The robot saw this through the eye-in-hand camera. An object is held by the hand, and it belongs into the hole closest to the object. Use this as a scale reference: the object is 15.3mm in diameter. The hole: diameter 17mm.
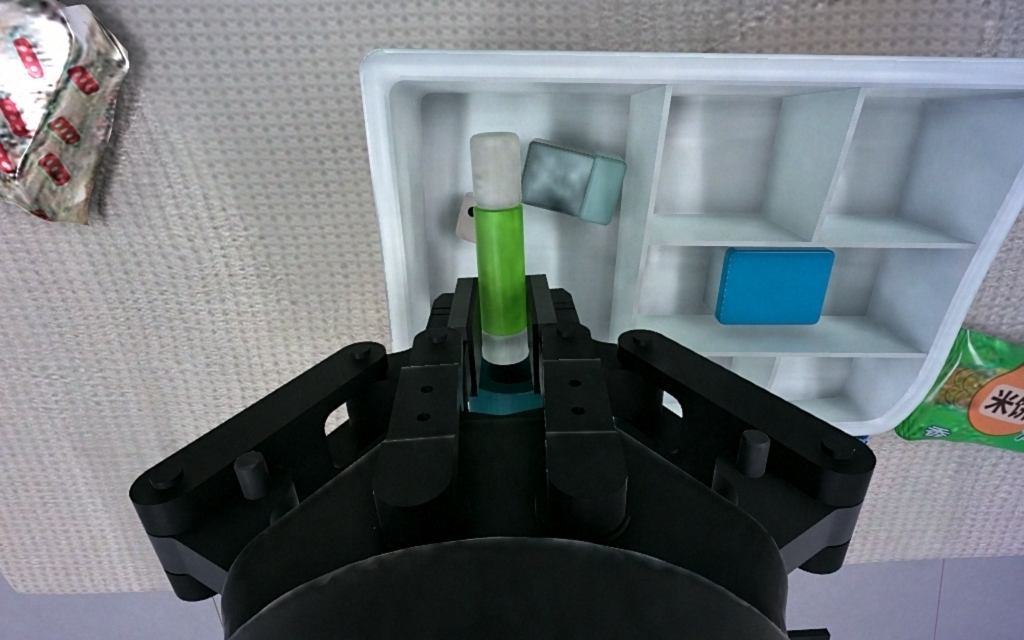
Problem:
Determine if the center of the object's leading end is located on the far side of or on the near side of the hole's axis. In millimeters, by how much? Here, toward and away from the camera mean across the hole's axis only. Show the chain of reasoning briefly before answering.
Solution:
Leading end at (505, 354), hole at (511, 370)
Gap along the axis ≈ 4.1 mm
Pushed straight in, it lands at (506, 365)
Its miss has a component of 5.6 px to the far side
Scale that way ≈ 1.43 px/mm
Offset = 5.6 / 1.43 = 3.9 mm
Answer: far side, 3.9 mm
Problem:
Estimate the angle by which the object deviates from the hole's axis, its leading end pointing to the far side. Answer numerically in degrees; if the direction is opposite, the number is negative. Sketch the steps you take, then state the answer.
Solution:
If it were straight, the object would be seen about 63° from end-on
It's seen about 63° from end-on
Its rear end leans 63 - 63 = 0°
Answer: 0
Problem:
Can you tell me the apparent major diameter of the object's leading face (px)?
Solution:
46 px
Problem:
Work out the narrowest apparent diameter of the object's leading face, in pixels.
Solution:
21 px
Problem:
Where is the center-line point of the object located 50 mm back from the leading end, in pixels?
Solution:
(497, 204)
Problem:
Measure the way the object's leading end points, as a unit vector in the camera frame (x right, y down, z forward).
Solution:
[0.04, 0.91, 0.41]
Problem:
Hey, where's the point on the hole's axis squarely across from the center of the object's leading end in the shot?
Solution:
(511, 359)
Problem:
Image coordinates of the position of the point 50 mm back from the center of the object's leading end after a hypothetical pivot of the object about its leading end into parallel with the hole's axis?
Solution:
(498, 204)
